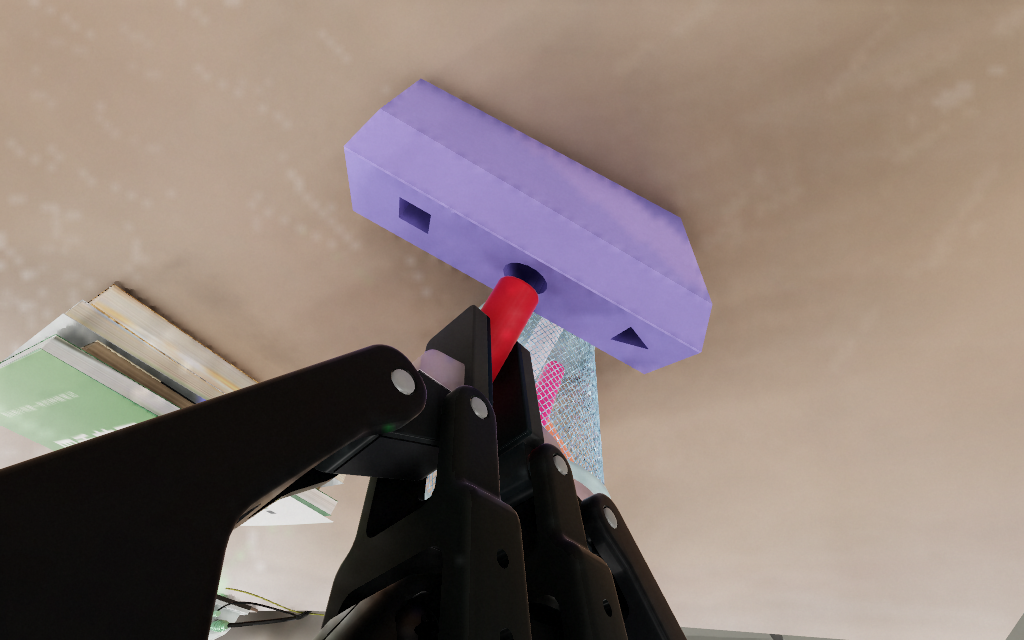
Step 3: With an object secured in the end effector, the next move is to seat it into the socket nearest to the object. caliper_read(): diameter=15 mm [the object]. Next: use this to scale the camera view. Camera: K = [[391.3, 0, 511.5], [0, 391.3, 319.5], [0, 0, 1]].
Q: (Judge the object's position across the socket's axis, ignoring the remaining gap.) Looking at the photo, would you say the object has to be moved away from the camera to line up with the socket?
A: Yes

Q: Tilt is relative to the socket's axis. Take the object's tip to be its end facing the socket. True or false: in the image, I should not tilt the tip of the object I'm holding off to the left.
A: False

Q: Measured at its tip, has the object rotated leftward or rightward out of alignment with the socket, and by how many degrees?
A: Rightward, 3.2°

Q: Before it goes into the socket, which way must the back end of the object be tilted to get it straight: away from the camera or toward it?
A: The back end must be tilted 5.5° toward the camera.
